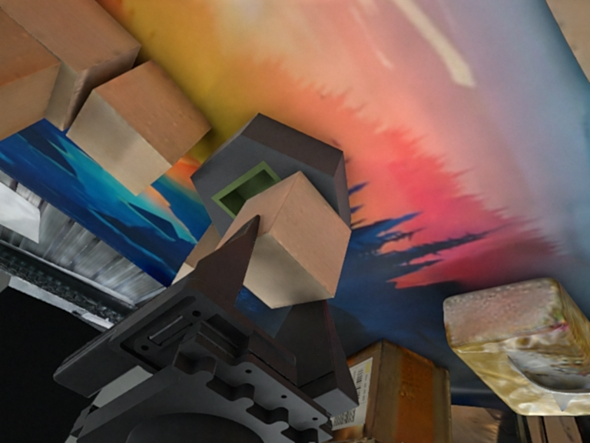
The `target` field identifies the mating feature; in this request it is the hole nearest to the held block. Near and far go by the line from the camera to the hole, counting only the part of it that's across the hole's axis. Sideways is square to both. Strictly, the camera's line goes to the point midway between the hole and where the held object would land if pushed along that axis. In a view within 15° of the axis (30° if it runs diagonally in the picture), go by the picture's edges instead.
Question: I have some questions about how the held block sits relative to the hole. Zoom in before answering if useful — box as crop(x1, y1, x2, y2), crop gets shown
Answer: crop(140, 50, 440, 350)
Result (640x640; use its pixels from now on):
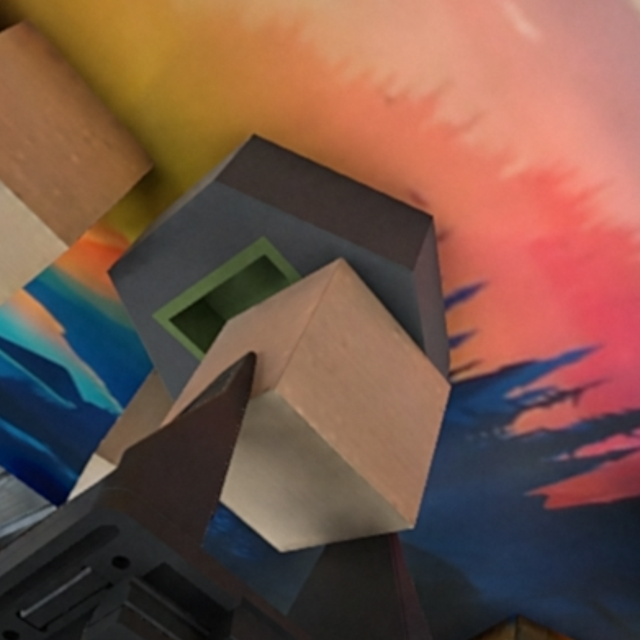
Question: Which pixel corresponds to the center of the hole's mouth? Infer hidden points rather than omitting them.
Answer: (271, 347)
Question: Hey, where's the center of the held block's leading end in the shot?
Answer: (336, 352)
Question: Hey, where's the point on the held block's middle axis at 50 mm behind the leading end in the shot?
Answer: (287, 462)
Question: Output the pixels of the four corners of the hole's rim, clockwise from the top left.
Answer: (167, 319), (264, 253), (380, 377), (275, 421)
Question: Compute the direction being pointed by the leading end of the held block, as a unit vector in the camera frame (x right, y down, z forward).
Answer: [0.31, -0.68, 0.67]
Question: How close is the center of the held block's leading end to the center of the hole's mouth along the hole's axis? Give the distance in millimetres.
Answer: 2.3 mm
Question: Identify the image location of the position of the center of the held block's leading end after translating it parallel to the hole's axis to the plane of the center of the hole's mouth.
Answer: (338, 348)
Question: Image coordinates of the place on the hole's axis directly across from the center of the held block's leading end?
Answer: (268, 351)
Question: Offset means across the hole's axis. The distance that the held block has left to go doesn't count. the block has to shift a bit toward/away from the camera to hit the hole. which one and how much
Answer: away, 15.8 mm
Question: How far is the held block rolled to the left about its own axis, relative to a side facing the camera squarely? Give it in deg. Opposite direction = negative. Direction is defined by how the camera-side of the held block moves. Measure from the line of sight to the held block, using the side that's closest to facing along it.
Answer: -32
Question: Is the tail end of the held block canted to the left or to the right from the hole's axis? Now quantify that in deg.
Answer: 0 deg
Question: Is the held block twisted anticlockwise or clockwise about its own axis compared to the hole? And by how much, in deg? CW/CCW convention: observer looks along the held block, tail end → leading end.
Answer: clockwise, 1 deg
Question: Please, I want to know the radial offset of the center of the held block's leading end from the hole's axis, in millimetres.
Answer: 27.1 mm
